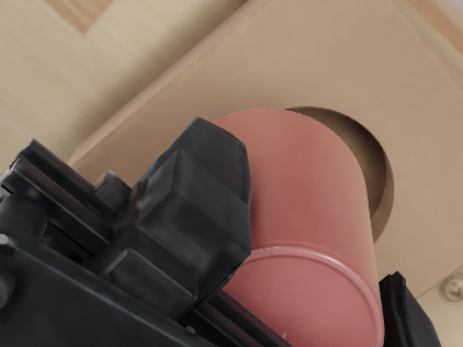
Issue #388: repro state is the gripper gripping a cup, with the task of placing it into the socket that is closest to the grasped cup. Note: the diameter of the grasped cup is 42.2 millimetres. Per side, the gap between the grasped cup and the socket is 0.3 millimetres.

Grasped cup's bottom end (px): (263, 206)
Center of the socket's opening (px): (304, 194)
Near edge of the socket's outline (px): (294, 107)
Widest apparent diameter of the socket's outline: 179 px
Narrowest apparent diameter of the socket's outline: 168 px
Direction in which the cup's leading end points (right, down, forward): [-0.03, -0.41, 0.91]
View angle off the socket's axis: 18 degrees
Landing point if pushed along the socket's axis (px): (261, 159)

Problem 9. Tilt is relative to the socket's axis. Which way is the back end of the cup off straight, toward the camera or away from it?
Away from the camera, by 5°.

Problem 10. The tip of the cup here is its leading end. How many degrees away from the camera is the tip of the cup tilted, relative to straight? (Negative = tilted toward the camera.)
-5°

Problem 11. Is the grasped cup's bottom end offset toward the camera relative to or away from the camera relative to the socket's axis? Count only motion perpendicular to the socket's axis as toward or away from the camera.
Toward

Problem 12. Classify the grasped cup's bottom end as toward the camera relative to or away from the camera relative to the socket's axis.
Toward

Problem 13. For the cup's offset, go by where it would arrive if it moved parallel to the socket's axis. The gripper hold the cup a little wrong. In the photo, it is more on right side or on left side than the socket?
Left side

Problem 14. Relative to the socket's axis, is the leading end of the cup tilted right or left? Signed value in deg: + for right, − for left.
-1
